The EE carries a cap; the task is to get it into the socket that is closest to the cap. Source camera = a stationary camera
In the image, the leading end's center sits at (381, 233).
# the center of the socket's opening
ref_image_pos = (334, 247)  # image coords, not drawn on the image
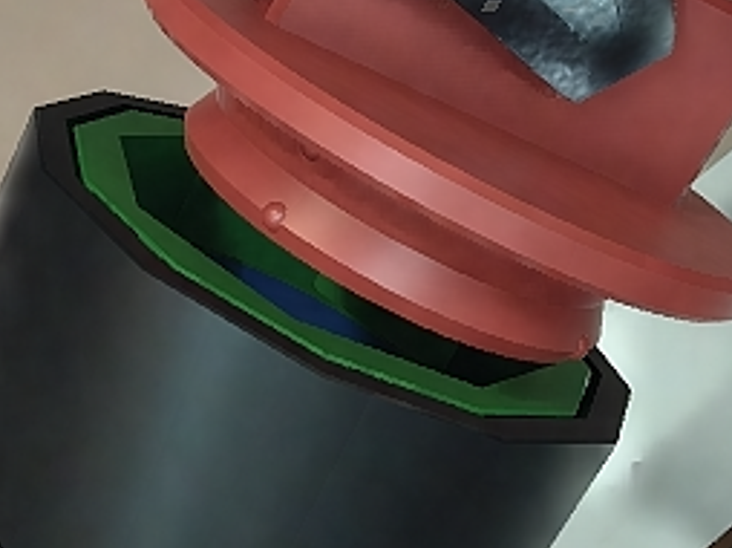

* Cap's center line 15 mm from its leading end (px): (467, 86)
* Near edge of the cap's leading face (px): (351, 296)
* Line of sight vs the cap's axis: 75°
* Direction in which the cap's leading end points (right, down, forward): [-0.42, 0.84, 0.35]
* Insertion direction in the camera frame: [-0.39, 0.85, 0.36]
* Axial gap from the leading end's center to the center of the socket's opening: 4.8 mm
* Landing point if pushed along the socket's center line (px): (356, 279)
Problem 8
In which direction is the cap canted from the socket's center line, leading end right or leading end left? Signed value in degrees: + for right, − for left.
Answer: -2
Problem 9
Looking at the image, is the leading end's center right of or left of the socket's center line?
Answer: Right
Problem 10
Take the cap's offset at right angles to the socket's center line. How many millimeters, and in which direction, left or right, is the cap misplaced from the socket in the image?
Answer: 3.2 mm, right
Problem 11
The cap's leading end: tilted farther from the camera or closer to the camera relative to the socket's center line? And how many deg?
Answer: Closer, 1°
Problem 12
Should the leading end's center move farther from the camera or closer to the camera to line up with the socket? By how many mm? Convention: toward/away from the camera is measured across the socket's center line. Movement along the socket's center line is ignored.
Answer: Farther, 5.5 mm
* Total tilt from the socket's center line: 2°
